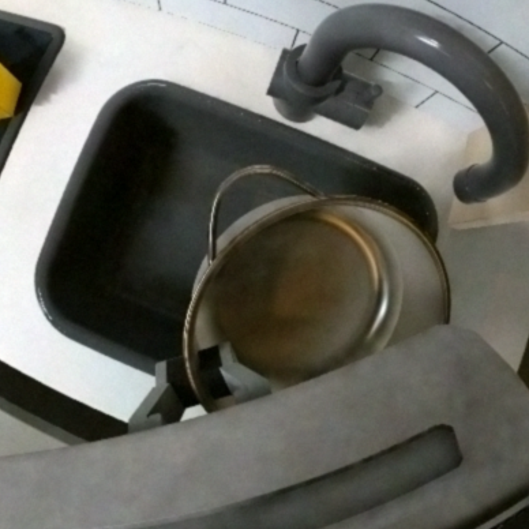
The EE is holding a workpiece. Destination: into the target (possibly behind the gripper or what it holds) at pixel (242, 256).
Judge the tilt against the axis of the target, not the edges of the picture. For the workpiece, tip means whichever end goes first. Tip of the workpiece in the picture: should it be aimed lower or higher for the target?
lower

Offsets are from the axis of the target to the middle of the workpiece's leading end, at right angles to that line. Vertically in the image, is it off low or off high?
Low

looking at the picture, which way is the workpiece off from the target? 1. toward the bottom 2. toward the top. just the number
1

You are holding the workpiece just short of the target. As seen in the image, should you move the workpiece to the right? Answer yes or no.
No

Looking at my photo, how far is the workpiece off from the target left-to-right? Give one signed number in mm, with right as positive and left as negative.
+26.7 mm

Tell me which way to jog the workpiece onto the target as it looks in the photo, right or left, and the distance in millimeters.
Left, 26.7 millimeters

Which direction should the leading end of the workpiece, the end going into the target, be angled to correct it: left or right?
right

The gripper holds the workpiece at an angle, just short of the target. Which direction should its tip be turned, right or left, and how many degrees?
Right, 5.2 degrees
